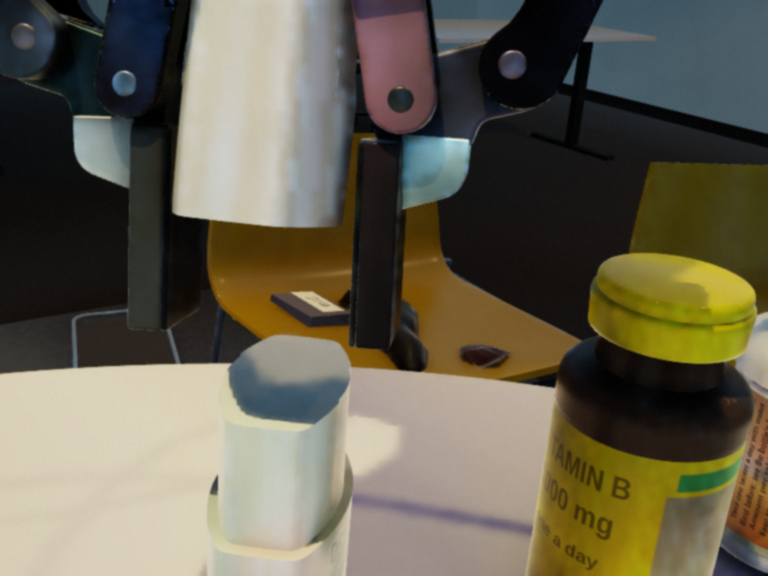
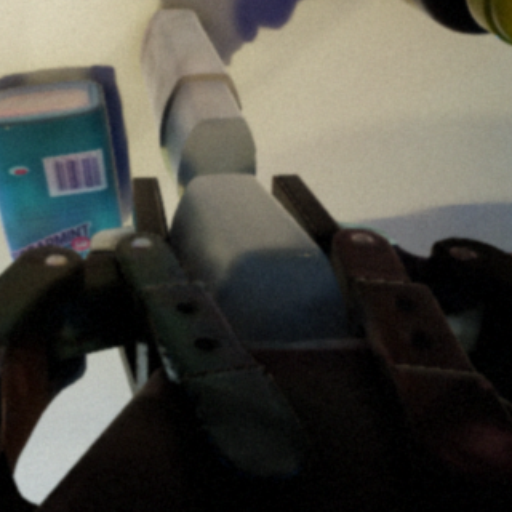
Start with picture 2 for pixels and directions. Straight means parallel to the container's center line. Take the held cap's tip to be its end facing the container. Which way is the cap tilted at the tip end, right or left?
Left
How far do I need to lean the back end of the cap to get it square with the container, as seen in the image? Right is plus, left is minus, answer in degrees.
-6°
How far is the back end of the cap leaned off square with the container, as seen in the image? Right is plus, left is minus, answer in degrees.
6°
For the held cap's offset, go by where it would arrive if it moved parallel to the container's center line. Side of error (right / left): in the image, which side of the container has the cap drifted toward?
Left
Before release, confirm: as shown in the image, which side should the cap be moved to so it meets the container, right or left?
Right
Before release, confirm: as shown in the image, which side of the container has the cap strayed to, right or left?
Left
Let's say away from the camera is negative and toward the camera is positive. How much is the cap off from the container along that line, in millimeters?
-1 mm
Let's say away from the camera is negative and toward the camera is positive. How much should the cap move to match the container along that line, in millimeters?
+1 mm
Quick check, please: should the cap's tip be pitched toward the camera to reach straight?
Yes
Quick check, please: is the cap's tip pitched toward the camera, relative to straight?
No
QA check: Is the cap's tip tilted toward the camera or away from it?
The tip is tilted 15° away from the camera.
